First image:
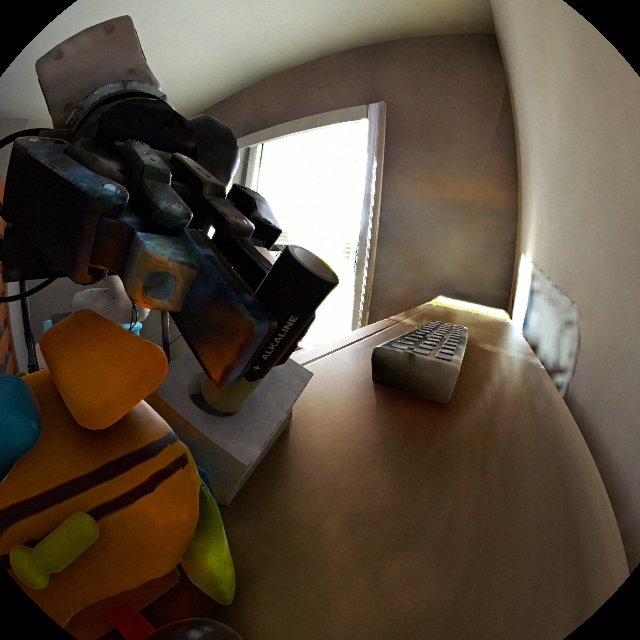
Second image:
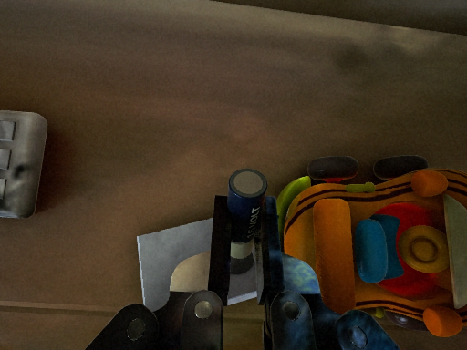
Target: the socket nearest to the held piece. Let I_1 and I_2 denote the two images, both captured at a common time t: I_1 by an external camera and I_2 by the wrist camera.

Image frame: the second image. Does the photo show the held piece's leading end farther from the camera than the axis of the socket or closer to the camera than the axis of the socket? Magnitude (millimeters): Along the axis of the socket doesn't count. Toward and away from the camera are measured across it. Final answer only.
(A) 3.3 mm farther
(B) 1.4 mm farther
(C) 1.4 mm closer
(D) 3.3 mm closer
A
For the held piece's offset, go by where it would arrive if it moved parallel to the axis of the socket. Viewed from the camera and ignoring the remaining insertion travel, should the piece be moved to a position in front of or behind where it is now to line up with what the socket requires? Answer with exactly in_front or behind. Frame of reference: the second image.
in_front
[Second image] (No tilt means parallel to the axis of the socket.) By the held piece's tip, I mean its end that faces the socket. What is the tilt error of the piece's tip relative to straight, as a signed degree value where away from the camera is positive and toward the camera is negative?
-9°
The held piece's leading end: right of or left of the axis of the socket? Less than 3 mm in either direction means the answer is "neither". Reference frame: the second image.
neither
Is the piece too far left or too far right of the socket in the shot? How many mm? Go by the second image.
Right, 0.8 mm
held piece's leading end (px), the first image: (221,395)
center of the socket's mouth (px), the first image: (216,393)
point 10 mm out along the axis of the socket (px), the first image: (225,370)
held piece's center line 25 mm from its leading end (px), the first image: (257,341)
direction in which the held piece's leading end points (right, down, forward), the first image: [-0.58, 0.70, 0.42]
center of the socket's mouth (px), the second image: (236,254)
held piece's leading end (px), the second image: (238,246)
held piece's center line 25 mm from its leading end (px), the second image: (242,219)
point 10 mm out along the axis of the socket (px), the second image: (236,248)
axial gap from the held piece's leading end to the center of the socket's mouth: 2.8 mm
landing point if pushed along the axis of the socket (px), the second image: (238,248)
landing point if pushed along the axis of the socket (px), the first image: (219,401)
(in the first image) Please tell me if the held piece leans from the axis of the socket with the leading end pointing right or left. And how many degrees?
7 degrees left
